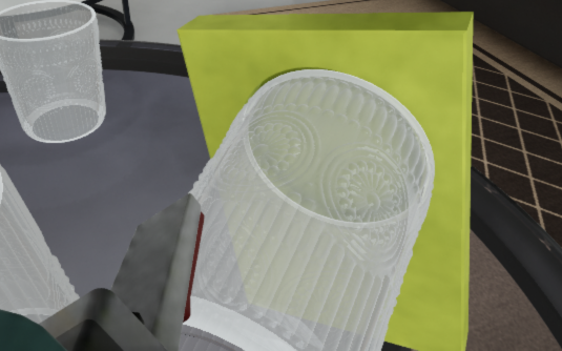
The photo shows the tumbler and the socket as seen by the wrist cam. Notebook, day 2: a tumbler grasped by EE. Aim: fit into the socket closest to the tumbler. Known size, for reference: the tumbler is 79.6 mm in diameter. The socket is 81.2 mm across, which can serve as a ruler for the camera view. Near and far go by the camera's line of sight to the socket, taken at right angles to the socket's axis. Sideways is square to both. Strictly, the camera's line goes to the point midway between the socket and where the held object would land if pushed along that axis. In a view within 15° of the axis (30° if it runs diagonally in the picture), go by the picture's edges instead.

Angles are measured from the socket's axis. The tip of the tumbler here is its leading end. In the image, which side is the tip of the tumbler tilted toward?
Left
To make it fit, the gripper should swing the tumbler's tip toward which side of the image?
Right
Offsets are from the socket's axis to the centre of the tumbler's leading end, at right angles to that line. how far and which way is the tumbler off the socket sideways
2.7 mm right
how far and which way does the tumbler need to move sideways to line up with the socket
2.7 mm left
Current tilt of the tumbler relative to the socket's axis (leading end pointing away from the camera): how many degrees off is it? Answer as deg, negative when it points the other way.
-3
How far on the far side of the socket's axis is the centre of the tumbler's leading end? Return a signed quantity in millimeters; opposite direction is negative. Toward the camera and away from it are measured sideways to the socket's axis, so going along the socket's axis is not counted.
-9.6
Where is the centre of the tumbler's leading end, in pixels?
[332, 153]
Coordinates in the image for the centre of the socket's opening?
[324, 154]
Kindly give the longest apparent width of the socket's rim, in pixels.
195 px
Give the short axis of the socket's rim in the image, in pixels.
147 px
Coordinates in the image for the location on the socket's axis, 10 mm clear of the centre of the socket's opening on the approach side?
[316, 168]
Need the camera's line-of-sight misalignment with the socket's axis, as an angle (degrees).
41°
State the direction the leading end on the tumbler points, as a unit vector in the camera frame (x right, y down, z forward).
[0.38, -0.54, 0.75]
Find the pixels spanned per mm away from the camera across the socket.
1.8
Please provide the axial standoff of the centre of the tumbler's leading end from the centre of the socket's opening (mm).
8.2 mm
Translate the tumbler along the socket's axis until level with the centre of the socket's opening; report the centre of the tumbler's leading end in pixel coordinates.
[339, 142]
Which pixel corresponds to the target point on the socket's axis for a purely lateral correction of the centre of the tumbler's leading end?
[317, 165]
